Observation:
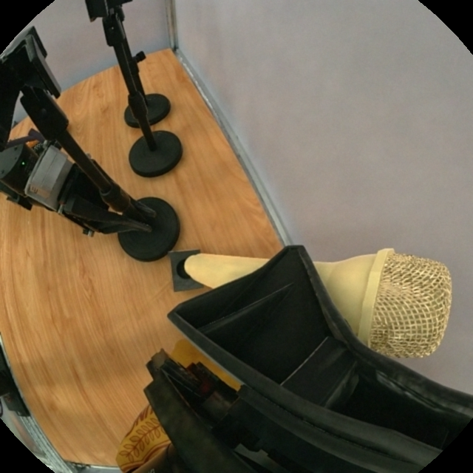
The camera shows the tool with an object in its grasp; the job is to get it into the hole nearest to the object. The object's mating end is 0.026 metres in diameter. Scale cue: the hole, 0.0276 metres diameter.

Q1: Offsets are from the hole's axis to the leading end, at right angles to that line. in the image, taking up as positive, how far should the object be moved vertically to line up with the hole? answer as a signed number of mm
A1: -8.0 mm

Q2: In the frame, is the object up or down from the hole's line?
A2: It's up from the line in the frame.

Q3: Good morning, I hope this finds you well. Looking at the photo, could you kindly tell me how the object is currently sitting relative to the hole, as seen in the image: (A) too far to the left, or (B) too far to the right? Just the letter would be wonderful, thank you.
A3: B

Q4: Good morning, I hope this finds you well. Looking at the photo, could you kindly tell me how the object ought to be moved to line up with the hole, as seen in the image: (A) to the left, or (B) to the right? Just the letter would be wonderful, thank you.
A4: A

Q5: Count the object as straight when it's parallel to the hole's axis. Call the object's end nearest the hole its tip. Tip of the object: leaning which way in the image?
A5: Left

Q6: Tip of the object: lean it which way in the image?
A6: Right
